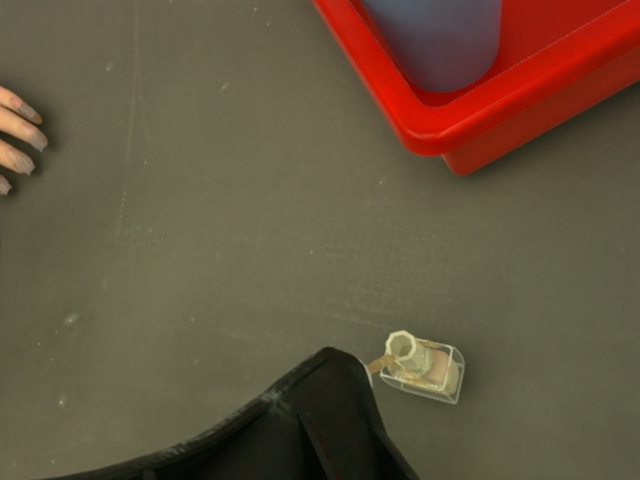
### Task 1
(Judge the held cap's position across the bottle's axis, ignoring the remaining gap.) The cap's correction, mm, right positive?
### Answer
2.6 mm
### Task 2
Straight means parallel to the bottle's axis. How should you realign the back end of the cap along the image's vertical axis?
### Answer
Tilt it up
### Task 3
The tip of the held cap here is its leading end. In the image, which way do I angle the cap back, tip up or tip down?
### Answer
Tip down
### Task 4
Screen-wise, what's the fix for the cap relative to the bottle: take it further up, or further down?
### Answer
Take it further up on the screen.
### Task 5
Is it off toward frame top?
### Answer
No
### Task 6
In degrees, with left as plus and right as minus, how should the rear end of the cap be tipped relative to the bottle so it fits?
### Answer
-17.4°
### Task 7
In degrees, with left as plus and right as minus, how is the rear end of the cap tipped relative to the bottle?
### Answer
+17.4°
